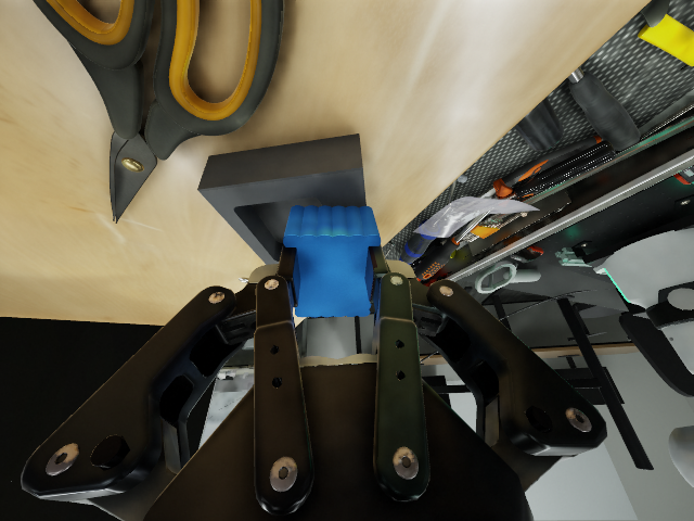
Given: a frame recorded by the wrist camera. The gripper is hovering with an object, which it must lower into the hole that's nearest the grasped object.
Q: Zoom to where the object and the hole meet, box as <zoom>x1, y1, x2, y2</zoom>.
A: <zoom>80, 50, 420, 390</zoom>
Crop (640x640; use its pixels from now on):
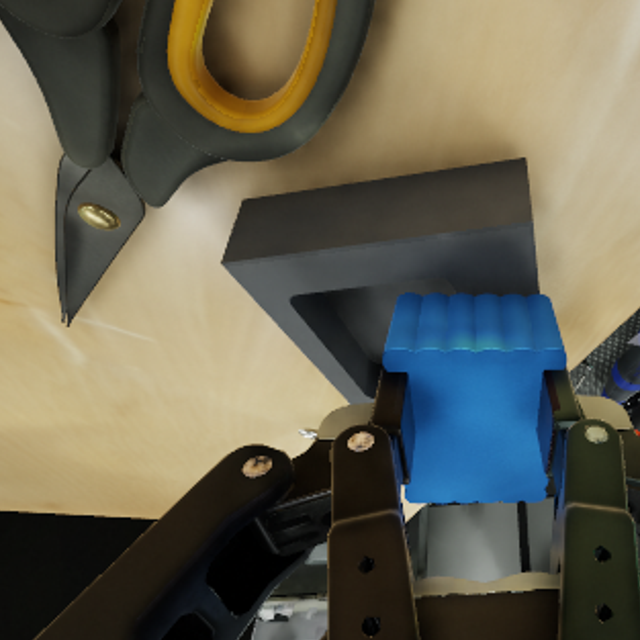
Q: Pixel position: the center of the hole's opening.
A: (403, 351)
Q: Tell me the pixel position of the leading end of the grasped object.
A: (475, 377)
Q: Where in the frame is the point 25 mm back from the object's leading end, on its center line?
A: (477, 430)
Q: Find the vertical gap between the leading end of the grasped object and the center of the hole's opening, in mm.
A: 13.4 mm
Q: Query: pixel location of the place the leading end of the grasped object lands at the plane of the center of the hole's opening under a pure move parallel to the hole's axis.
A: (475, 344)
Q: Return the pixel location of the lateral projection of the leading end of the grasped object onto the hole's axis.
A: (400, 383)
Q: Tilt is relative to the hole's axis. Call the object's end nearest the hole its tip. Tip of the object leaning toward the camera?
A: No
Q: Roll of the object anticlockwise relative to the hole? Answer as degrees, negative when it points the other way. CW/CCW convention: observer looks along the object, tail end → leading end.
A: -11
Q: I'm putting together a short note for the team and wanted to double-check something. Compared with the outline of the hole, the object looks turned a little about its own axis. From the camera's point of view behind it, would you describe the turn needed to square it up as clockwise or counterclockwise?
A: Counterclockwise
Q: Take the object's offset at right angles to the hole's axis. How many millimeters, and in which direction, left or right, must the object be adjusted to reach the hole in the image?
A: 24.9 mm, left
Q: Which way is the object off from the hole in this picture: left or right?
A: right
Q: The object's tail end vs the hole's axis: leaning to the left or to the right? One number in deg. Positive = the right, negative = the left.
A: -1
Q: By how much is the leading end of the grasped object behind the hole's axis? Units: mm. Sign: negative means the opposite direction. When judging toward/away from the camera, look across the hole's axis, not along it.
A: -6.1
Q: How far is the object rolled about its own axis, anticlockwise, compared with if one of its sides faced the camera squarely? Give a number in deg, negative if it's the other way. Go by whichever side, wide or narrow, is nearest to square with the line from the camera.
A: -2
